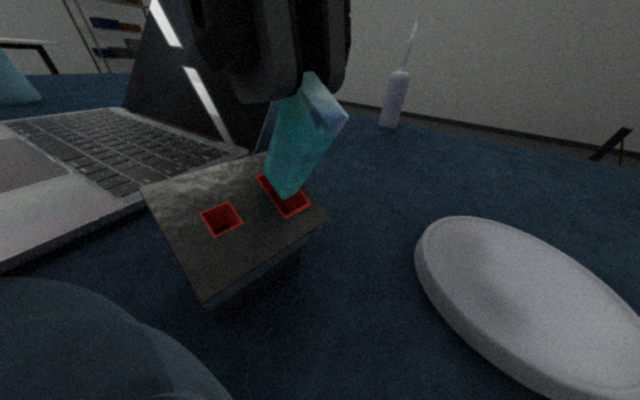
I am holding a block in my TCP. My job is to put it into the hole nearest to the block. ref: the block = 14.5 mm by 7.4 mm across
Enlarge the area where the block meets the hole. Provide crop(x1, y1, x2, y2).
crop(170, 10, 370, 210)
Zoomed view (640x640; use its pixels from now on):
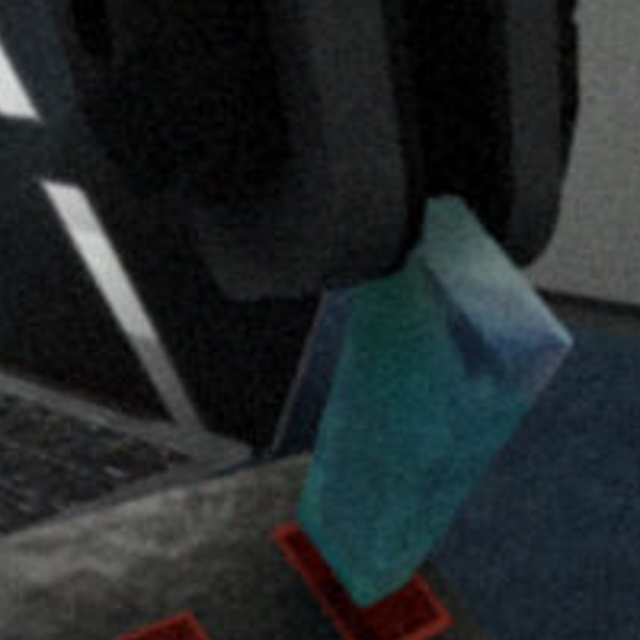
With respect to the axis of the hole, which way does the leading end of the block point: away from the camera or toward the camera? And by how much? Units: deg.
Away, 6°
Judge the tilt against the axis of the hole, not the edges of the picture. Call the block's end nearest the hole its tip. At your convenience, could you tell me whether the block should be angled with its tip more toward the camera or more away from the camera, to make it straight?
Toward
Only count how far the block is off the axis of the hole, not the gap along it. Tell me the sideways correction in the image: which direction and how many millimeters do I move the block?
Right, 2.8 mm
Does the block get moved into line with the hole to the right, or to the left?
right
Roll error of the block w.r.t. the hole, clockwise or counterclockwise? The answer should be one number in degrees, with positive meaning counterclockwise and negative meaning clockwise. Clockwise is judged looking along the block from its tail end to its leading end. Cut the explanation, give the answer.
3
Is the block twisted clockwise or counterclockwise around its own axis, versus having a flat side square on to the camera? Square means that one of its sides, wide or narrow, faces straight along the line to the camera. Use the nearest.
Clockwise
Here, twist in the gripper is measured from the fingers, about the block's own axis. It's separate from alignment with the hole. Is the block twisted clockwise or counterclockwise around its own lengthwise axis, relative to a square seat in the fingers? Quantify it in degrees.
Counterclockwise, 6°
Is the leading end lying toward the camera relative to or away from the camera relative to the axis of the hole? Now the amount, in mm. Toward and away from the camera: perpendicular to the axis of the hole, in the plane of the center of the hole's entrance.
Away, 0.2 mm
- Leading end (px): (350, 551)
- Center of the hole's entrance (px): (364, 577)
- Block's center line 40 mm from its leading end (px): (471, 296)
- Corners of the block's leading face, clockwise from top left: (292, 517), (342, 496), (407, 584), (360, 611)
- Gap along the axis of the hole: 3.8 mm
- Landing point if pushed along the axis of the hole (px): (344, 568)
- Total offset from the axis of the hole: 2.8 mm
